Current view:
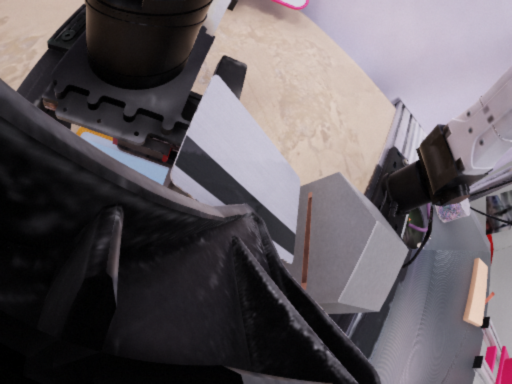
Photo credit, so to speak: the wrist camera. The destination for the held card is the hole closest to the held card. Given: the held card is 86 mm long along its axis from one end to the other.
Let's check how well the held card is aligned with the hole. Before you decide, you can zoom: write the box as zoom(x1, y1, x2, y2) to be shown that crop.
zoom(60, 40, 360, 340)
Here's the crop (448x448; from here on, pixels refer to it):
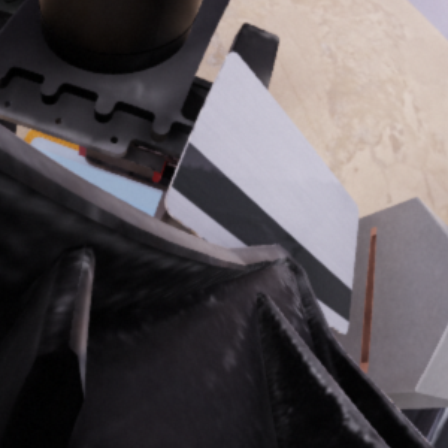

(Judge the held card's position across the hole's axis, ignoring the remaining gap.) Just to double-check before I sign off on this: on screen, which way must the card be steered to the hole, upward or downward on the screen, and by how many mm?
Downward, 6.4 mm

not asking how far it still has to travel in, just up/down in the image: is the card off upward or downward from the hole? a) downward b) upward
b

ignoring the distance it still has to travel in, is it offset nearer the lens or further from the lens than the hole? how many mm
nearer the lens, 1.9 mm

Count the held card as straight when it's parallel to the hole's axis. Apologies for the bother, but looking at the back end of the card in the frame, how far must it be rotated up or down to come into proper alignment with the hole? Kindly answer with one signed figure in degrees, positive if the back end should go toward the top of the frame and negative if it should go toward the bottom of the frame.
-8°

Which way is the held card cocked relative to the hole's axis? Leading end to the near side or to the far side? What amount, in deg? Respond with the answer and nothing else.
Far side, 12 degrees

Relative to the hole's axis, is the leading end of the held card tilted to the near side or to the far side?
Far side

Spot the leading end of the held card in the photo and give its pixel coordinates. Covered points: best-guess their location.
(353,267)

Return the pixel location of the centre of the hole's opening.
(369,295)

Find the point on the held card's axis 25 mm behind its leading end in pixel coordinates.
(322,236)

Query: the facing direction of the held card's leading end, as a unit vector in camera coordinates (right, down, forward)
[0.52, 0.49, 0.69]

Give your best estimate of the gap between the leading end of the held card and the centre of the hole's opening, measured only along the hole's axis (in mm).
17.5 mm

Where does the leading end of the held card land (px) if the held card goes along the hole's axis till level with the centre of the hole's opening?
(379,283)

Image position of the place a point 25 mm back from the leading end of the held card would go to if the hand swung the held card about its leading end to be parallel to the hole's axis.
(307,240)

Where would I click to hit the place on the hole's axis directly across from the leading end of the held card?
(342,280)
